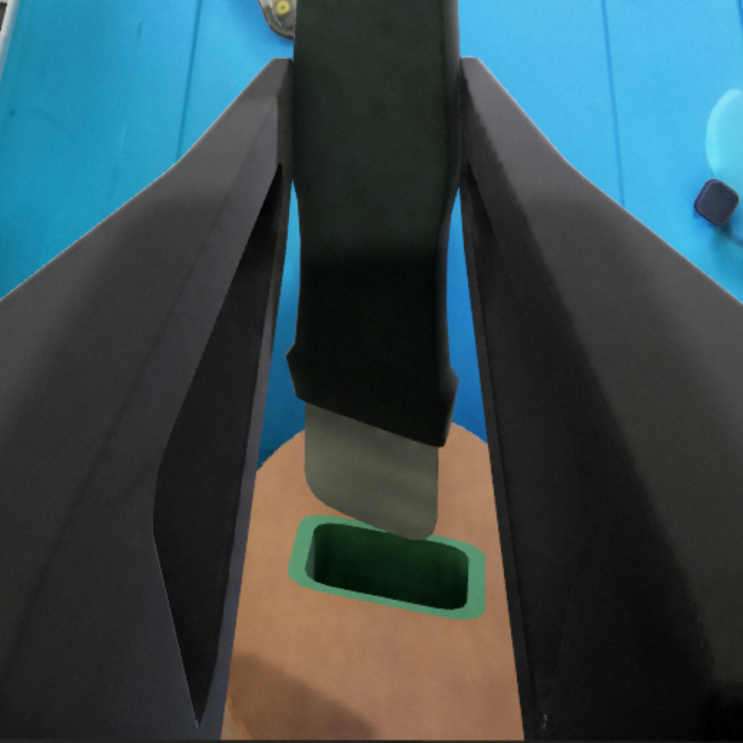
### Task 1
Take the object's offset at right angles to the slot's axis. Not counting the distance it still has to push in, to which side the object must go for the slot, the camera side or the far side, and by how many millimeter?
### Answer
To the far side, 10.6 mm.
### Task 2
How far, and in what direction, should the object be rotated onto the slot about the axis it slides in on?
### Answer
13 degrees counterclockwise
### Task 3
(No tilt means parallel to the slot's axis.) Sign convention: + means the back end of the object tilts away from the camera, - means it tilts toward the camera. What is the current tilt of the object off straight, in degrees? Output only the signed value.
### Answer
+8
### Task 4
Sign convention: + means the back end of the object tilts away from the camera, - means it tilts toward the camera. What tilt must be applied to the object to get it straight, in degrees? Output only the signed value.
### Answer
-8
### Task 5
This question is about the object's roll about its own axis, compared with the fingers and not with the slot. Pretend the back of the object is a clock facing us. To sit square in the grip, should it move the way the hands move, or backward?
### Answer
It should move backward, 22°.
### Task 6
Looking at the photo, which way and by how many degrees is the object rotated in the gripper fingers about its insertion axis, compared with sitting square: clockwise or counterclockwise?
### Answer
clockwise, 22°
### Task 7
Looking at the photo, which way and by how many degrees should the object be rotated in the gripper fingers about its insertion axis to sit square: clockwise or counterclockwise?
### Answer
counterclockwise, 22°
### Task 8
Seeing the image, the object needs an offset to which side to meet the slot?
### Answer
The right
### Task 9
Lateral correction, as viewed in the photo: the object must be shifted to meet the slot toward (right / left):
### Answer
Right
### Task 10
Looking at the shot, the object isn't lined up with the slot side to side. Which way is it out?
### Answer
Left
